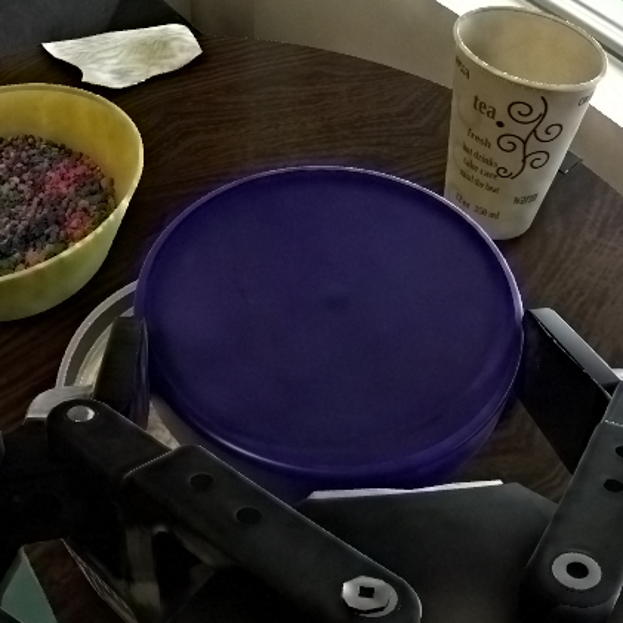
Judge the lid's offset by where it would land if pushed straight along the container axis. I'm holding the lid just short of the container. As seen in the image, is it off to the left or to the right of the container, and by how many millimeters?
To the right, 27.9 mm
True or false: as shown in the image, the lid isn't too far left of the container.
True
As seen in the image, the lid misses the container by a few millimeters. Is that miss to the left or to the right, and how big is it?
To the right, 27.9 mm
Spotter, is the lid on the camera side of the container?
No
